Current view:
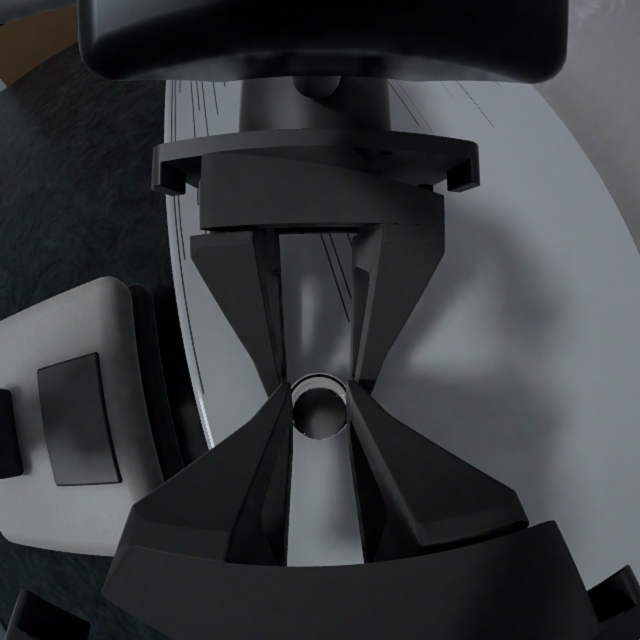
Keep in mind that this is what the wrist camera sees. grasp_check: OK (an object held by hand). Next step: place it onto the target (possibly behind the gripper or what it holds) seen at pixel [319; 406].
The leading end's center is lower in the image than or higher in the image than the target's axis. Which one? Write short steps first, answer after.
Leading end at [319, 414], target at [319, 406]
Gap along the axis ≈ 12.7 mm
Pushed straight on, it lands at [319, 412]
Its miss has a component of 5.5 px down in the image
Scale that way ≈ 2.38 px/mm
Offset = 5.5 / 2.38 = 2.3 mm
Answer: Lower
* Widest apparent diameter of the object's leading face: 53 px
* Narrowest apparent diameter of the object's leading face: 51 px
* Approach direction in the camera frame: [-0.02, 0.23, 0.97]
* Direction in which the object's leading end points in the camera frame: [0.00, 0.43, 0.90]
